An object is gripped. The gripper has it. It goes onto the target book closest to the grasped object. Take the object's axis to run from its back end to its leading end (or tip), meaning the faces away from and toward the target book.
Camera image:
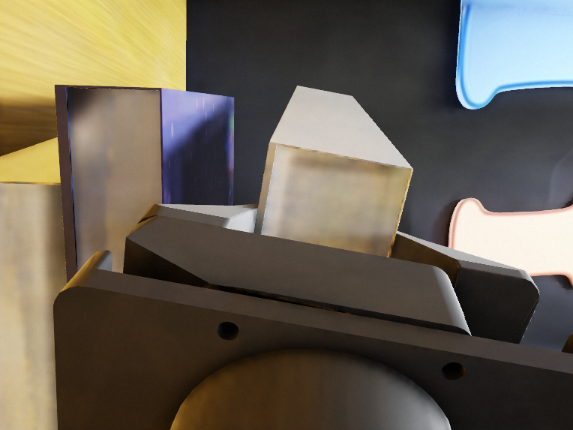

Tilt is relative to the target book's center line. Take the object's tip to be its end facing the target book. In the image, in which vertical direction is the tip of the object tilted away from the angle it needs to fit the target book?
Up
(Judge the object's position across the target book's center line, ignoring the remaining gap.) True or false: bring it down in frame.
True
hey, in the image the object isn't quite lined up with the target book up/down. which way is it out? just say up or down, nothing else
up
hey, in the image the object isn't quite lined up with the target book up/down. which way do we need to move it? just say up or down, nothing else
down
